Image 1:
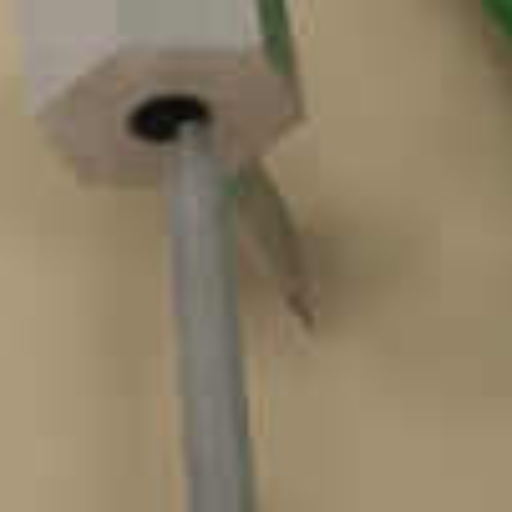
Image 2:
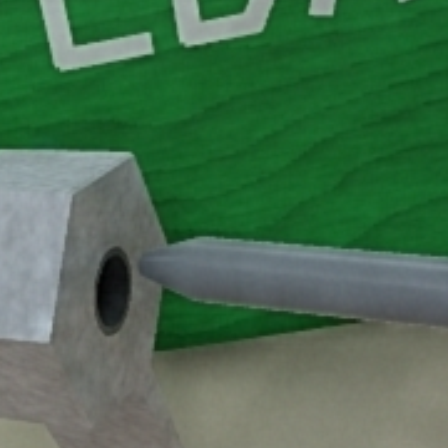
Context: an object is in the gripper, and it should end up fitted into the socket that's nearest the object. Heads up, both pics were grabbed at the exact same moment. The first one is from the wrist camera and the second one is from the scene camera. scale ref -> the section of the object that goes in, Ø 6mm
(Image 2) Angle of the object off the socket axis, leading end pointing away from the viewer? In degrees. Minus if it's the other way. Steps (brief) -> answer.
If it were straight, the object would be seen about 66° from end-on
It's seen about 63° from end-on
Its rear end leans 66 - 63 = 3° toward the viewer, so its leading end points away from the viewer
=> +3
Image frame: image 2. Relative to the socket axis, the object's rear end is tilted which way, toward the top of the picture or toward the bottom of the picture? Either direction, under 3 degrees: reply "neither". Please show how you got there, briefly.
Leading end at (141, 263)
20 mm back along its center line: (342, 283)
If it were straight, that would be at (346, 276)
The difference has a component of 6.8 px toward the bottom of the picture
At about 11.39 px/mm, that's 6.8 / 11.39 = 0.6 mm
Its rear end leans asin(0.6 / 20) = 2° that way, so its leading end points toward the top of the picture
=> neither
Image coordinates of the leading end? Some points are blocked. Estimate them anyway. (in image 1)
(191, 125)
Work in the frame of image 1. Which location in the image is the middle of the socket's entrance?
(170, 118)
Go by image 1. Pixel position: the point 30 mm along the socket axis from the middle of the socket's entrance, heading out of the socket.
(210, 391)
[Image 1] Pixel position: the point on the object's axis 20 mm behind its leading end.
(205, 306)
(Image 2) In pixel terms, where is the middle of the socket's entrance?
(113, 291)
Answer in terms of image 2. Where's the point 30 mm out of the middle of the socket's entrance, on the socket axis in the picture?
(425, 315)
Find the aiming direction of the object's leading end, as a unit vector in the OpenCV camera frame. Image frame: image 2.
[-0.82, -0.17, 0.54]
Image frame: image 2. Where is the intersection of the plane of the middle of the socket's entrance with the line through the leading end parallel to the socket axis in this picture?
(116, 261)
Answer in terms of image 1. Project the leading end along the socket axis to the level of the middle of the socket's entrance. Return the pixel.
(187, 103)
